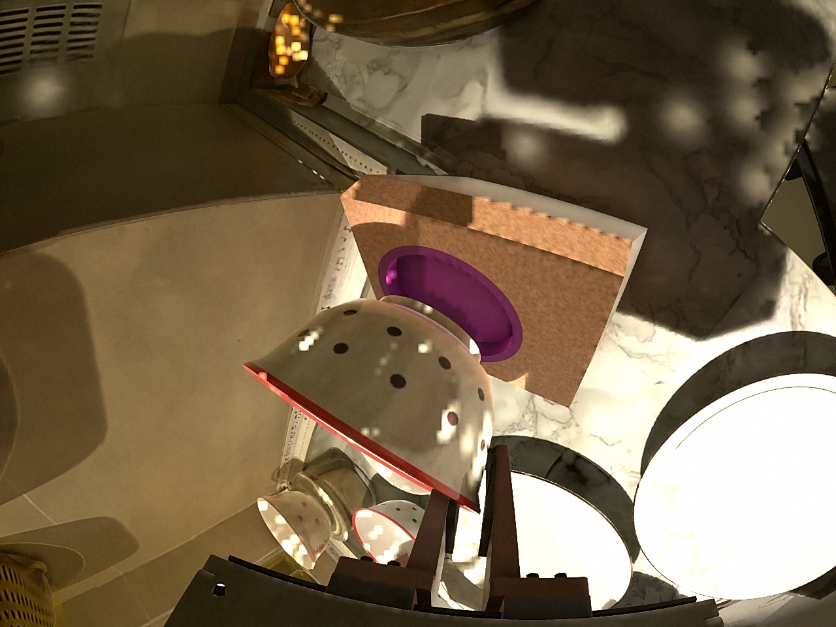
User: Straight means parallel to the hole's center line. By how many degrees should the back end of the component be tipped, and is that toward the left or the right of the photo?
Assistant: 2°, toward the left.
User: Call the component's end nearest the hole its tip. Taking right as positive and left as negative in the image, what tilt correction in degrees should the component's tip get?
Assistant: 2°
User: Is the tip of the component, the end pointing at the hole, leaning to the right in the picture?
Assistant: No
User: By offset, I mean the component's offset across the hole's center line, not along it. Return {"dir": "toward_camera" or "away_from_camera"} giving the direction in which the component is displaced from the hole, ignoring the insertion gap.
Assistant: {"dir": "toward_camera"}
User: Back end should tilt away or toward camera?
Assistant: toward
